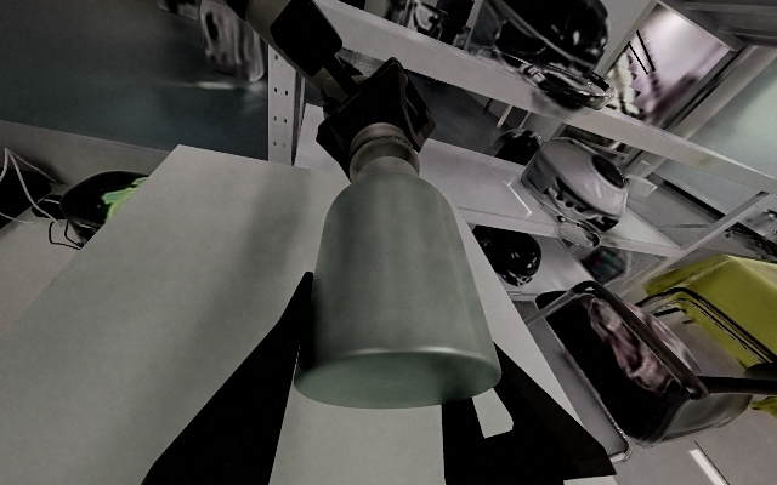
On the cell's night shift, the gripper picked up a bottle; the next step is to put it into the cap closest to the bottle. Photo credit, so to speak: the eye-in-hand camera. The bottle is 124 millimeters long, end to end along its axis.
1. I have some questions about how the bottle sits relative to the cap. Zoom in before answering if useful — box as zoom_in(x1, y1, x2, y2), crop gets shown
zoom_in(120, 95, 510, 485)
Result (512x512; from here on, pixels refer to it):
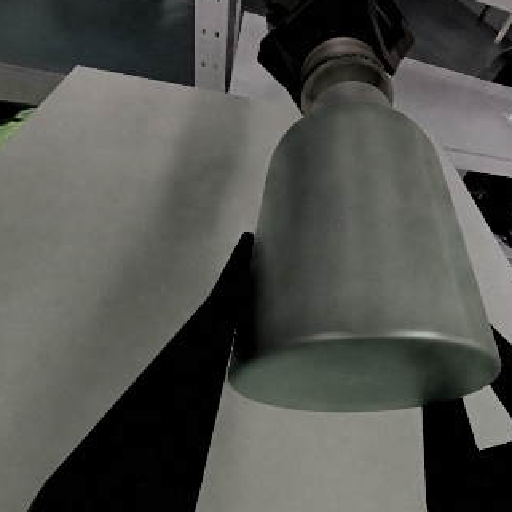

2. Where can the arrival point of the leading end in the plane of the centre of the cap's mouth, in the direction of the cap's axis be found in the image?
(347,102)

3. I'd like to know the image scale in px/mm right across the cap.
1.8

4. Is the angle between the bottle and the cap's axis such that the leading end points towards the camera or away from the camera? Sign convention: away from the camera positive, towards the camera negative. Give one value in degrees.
-2

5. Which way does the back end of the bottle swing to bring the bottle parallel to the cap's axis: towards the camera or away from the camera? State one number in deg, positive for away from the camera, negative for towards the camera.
-2

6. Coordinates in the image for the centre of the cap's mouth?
(347,102)

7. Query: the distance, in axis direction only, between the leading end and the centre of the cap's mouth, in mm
16.3 mm

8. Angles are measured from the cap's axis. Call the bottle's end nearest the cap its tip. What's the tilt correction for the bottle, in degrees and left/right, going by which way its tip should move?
6° left

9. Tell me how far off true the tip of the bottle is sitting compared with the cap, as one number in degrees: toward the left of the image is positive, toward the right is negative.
-6°
